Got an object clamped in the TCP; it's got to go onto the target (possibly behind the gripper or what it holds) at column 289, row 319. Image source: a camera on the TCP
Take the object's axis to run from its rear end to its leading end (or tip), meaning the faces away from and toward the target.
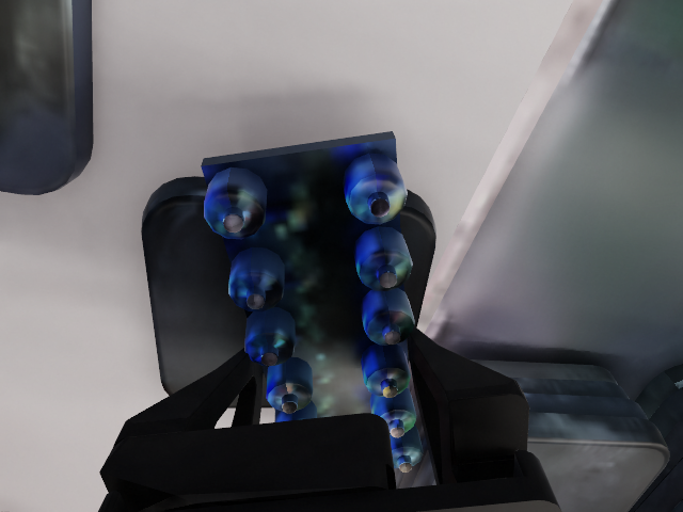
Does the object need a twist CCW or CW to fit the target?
It needs a 12° twist CW.

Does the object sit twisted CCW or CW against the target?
It sits twisted 12° CCW.

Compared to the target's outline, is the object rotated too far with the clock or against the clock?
against

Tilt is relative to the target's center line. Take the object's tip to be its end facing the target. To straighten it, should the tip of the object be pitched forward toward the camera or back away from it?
The tip should be pitched back away from the camera.

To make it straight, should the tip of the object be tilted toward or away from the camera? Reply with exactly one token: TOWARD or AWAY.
AWAY

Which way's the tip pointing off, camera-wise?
Toward the camera.

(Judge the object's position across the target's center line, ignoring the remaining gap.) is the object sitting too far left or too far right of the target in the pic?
too far right

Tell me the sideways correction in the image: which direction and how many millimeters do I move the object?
Left, 17.0 mm

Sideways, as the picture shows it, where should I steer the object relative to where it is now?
Further left
